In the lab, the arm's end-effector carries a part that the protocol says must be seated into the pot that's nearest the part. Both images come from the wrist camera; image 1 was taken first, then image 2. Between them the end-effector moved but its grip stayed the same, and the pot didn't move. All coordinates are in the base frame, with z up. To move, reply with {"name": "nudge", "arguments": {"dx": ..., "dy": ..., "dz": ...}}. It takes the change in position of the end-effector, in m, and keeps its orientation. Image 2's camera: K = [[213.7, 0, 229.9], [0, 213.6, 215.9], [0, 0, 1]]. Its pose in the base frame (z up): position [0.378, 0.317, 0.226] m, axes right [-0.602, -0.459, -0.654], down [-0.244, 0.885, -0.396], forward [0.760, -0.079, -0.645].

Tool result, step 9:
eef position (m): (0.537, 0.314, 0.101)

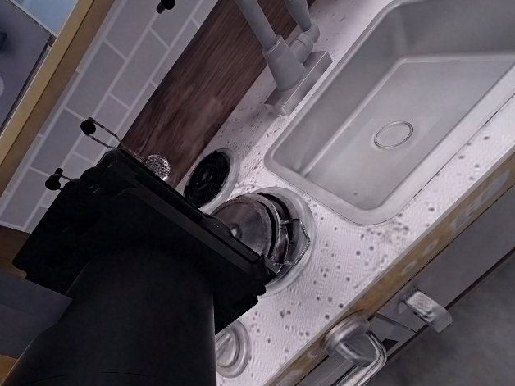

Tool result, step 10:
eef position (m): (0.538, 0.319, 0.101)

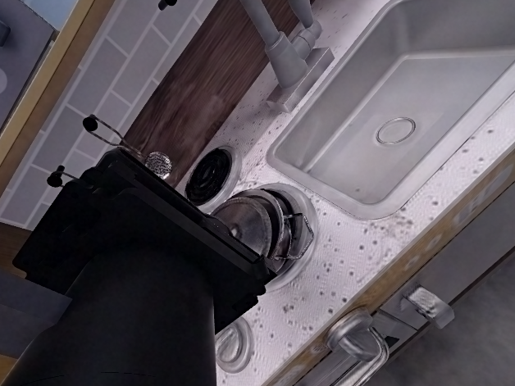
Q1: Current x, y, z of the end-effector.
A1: (0.538, 0.319, 0.101)
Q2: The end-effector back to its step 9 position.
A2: {"name": "nudge", "arguments": {"dx": -0.001, "dy": -0.005, "dz": 0.000}}
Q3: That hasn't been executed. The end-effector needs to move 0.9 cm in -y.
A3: {"name": "nudge", "arguments": {"dx": 0.000, "dy": -0.009, "dz": 0.000}}
